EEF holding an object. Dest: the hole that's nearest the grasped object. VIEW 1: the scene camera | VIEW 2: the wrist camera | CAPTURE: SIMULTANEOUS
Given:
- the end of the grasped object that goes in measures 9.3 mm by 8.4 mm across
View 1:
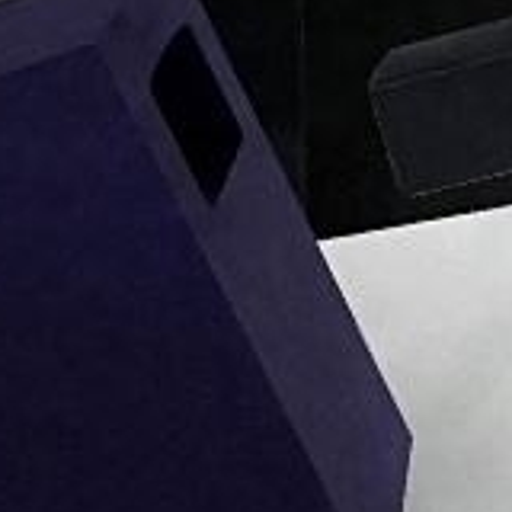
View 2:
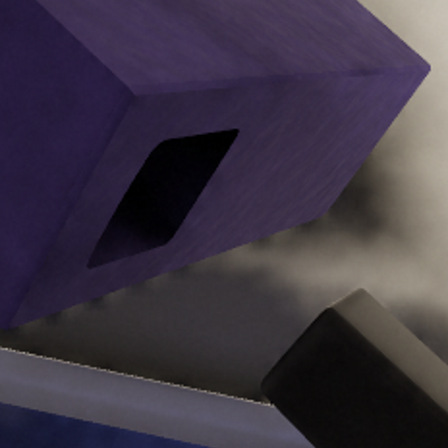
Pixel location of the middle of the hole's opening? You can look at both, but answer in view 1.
[198, 110]

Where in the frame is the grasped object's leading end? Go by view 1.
[393, 122]

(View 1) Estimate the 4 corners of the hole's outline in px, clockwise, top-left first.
[185, 15], [244, 136], [212, 212], [144, 81]

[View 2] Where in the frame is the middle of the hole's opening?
[162, 198]

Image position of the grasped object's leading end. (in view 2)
[308, 334]

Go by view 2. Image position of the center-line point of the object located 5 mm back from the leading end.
[358, 382]

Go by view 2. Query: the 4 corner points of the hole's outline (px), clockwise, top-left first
[155, 141], [242, 127], [169, 243], [79, 272]

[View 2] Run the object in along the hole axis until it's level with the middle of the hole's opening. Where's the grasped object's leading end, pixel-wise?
[183, 215]

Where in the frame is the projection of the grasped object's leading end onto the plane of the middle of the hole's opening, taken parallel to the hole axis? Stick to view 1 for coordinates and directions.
[218, 185]

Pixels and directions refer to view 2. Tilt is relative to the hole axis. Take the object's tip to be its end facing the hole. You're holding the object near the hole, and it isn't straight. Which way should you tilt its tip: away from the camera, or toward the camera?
away

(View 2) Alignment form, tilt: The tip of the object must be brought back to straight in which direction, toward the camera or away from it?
The tip must be brought back 5° away from the camera.

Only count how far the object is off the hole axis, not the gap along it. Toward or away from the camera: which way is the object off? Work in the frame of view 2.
Away from the camera

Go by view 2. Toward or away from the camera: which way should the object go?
Toward the camera

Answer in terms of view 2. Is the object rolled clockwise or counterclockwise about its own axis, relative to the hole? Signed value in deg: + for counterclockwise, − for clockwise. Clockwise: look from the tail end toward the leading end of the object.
-8

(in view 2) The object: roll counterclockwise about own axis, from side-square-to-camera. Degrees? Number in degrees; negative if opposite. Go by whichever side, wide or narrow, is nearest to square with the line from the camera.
23

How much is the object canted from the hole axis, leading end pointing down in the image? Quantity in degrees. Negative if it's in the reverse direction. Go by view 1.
-5

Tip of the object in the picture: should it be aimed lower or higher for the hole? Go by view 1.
lower
